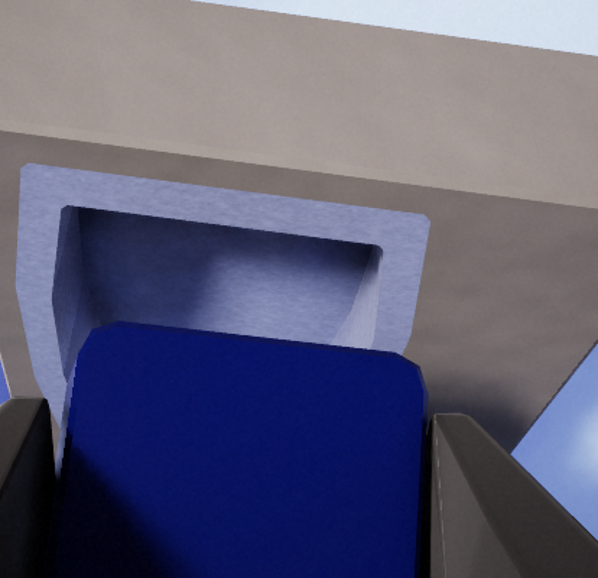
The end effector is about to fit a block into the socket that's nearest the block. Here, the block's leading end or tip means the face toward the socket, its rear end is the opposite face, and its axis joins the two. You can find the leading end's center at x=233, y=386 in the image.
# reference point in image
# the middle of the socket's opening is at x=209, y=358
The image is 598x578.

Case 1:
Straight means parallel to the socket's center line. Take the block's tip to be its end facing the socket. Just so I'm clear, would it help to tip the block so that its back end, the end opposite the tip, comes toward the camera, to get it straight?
Yes
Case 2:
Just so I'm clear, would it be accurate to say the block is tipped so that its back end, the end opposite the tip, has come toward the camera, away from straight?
No
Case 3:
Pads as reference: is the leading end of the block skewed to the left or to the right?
Right
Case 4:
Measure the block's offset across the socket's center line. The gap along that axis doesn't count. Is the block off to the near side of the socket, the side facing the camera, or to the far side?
near
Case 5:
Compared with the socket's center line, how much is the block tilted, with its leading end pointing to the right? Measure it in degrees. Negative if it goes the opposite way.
-1.1
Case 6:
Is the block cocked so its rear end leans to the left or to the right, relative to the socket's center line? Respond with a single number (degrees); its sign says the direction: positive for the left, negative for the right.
-1.1
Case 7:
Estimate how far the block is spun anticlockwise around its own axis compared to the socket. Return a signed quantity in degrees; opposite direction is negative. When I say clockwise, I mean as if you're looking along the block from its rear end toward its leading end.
-2.2
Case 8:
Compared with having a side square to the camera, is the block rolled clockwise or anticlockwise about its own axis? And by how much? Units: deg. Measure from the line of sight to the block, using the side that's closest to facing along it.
Clockwise, 3.6°
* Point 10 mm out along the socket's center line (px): x=198, y=438
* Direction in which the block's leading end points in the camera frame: [0.09, -0.96, 0.26]
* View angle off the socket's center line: 62.6°
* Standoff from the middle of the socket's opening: 9.4 mm
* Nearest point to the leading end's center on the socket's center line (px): x=199, y=433
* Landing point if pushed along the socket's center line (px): x=243, y=305
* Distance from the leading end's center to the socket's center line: 13.1 mm
